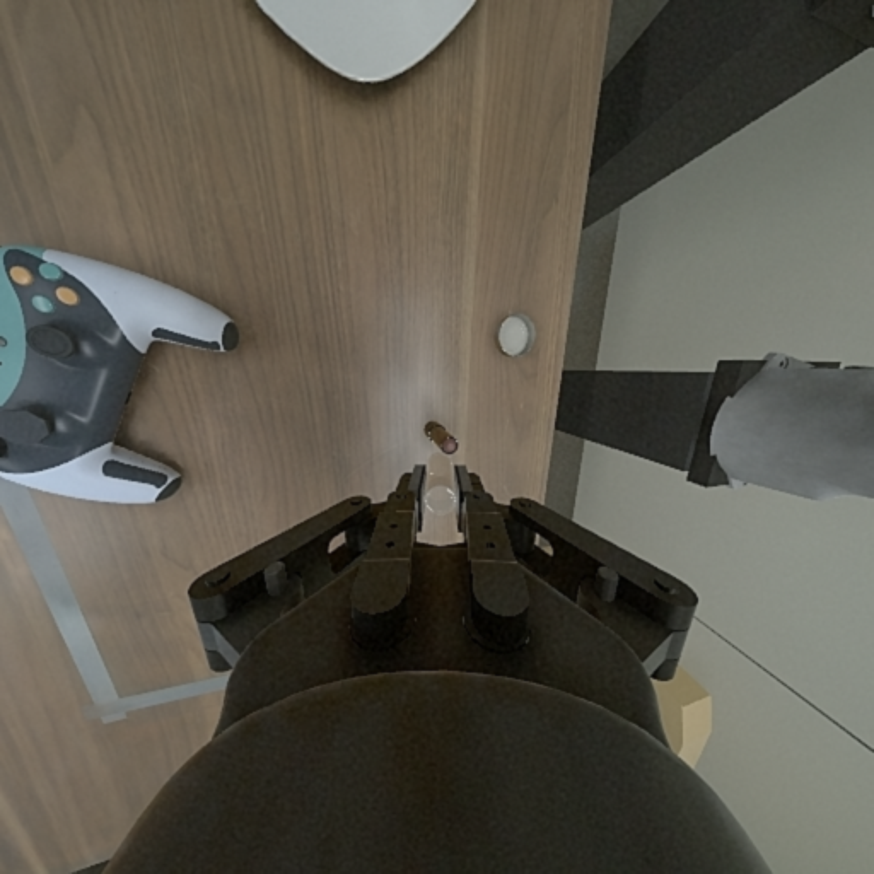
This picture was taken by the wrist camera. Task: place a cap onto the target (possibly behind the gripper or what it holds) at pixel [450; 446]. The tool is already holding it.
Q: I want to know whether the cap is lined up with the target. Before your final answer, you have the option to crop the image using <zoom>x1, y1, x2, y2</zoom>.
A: <zoom>350, 360, 530, 540</zoom>
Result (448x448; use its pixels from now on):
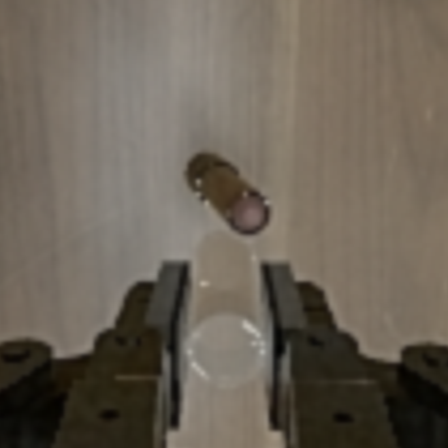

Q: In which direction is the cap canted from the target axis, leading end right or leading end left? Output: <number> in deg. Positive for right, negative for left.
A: 15

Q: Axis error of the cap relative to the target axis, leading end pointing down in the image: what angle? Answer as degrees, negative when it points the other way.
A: -1
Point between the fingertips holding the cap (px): (226, 311)

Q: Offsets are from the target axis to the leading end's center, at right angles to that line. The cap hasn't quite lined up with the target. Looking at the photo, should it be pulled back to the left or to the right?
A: It should be pulled back to the right.

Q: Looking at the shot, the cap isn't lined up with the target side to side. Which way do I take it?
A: Right
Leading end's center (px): (224, 259)
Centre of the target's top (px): (252, 216)
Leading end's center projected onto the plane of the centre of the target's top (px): (208, 238)

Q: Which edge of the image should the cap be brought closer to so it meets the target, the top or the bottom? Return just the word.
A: top

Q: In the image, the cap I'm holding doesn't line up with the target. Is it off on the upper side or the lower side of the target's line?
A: lower
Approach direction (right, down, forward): [-0.25, -0.25, 0.94]
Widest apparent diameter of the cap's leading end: 63 px
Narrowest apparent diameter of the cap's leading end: 59 px

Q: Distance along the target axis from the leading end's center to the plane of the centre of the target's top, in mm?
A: Unclear from this far: probably 11 to 33 mm. A closer look would help.
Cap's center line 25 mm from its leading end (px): (225, 296)
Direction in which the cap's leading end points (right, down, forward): [0.01, -0.26, 0.96]
